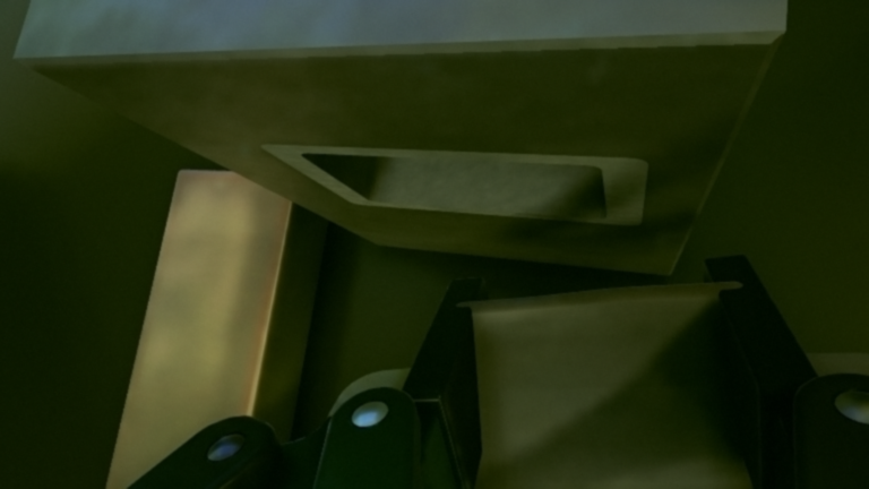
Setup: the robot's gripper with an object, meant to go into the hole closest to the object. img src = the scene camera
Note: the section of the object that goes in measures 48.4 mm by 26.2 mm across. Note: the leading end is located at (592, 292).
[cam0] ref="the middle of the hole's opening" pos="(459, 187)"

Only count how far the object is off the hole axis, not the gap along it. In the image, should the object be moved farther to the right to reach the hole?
No

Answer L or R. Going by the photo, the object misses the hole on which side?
R

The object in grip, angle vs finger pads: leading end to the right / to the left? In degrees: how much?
1° right

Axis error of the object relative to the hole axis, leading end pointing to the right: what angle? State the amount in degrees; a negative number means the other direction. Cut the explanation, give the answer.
-11

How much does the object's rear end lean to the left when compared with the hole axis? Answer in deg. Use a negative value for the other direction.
-11

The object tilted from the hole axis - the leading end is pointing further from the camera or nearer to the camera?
nearer

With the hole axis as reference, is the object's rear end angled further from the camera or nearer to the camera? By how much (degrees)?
3° further

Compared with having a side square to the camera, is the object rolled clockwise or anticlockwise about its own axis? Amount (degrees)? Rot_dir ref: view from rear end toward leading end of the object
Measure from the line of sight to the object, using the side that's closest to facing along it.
3° anticlockwise

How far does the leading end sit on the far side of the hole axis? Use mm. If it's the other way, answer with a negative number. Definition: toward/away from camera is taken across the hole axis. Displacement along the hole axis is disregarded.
+5.1

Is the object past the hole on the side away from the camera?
Yes
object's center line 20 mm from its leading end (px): (601, 400)
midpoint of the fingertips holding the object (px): (593, 309)
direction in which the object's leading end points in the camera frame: [-0.04, -0.99, 0.15]
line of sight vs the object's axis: 87°
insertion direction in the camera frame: [0.16, -0.97, 0.17]
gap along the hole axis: 15.7 mm
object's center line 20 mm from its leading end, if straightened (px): (580, 399)
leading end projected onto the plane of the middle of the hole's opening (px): (601, 211)
